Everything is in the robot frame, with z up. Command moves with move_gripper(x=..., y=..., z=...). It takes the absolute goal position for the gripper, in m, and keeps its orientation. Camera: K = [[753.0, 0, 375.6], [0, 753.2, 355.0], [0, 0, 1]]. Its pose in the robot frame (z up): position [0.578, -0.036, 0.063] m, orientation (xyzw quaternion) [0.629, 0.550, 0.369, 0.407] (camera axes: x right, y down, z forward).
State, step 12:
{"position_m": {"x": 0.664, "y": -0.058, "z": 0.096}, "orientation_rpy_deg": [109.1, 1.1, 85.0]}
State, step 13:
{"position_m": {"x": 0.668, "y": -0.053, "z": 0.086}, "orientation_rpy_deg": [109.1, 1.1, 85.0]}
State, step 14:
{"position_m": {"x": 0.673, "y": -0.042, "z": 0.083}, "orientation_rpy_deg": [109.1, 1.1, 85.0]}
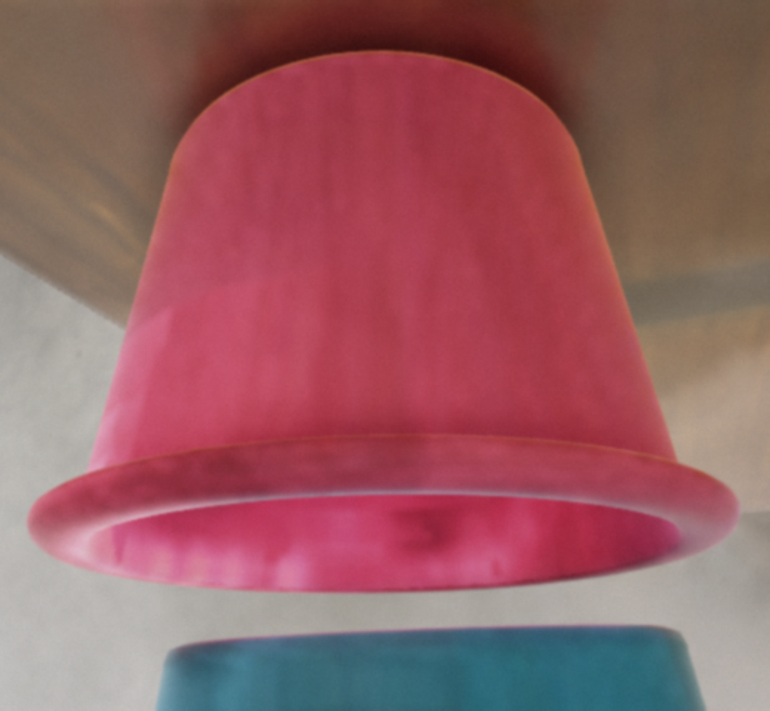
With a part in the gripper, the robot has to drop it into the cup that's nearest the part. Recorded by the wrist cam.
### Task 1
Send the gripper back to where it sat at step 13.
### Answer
move_gripper(x=0.668, y=-0.053, z=0.086)
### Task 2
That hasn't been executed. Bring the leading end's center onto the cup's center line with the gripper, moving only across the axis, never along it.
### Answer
move_gripper(x=0.663, y=-0.045, z=0.083)
